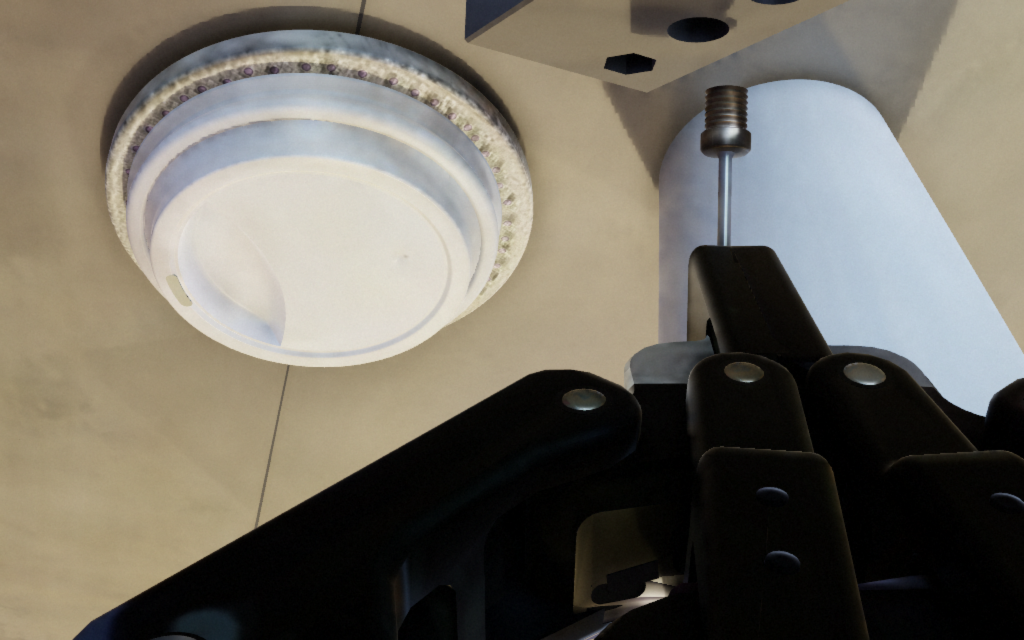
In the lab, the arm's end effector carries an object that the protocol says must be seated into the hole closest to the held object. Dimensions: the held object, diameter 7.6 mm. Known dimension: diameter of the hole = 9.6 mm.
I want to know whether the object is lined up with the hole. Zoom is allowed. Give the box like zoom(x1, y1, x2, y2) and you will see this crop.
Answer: zoom(600, 0, 990, 390)
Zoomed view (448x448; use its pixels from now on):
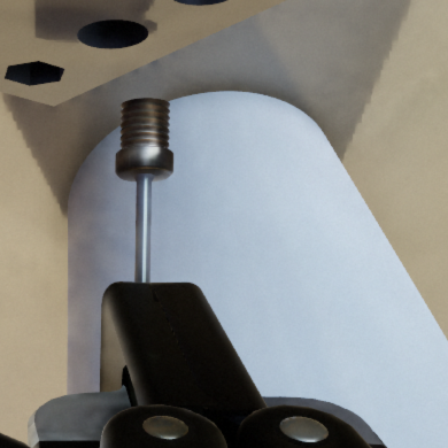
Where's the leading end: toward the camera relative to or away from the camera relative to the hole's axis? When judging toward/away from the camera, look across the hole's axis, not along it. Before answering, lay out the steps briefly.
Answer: Leading end at [145, 105], hole at [112, 34]
Gap along the axis ≈ 10.8 mm
Pushed straight in, it lands at [145, 28]
Its miss has a component of 4.6 px toward the camera
Scale that way ≈ 3.06 px/mm
Offset = 4.6 / 3.06 = 1.5 mm
=> Toward
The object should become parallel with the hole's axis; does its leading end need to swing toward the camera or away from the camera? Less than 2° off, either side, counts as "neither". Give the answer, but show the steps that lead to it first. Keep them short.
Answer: Leading end at [145, 105]
20 mm back along its center line: [142, 253]
If it were straight, that would be at [144, 251]
The difference has a component of 2.1 px away from the camera
At about 1.92 px/mm, that's 2.1 / 1.92 = 1.1 mm
Its back end leans asin(1.1 / 20) = 3° that way, so its leading end points toward the camera
=> Away
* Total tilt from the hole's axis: 3°
